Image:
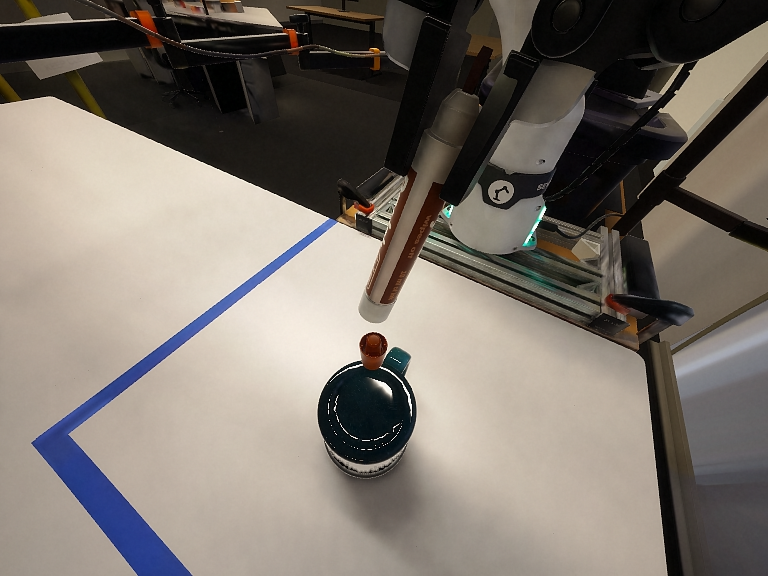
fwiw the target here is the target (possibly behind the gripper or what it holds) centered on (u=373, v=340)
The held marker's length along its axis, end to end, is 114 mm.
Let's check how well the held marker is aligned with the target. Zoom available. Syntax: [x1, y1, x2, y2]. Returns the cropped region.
[330, 260, 440, 370]
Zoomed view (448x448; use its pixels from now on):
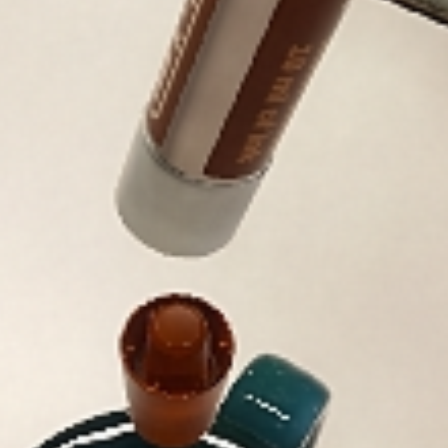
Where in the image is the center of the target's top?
(178, 326)
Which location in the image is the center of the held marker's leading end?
(177, 205)
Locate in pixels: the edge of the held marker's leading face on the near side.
(173, 258)
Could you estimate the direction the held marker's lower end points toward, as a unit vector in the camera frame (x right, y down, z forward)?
[-0.29, 0.65, 0.70]
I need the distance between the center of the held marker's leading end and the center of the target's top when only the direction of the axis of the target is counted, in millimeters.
22.0 mm
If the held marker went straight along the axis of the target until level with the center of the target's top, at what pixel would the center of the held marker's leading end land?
(171, 287)
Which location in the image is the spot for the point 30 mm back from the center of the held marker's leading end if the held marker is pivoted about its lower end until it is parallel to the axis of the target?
(187, 58)
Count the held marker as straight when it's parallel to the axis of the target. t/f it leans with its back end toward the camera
false
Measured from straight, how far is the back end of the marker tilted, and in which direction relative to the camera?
4°, away from the camera
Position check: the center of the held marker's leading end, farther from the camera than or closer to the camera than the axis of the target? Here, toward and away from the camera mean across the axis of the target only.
Farther
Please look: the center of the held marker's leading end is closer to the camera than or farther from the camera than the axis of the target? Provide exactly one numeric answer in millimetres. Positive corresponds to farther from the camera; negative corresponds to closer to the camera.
6.6
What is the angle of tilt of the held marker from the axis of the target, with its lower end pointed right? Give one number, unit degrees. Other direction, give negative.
-12
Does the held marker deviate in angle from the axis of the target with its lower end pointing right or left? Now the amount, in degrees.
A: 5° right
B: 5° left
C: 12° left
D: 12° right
C
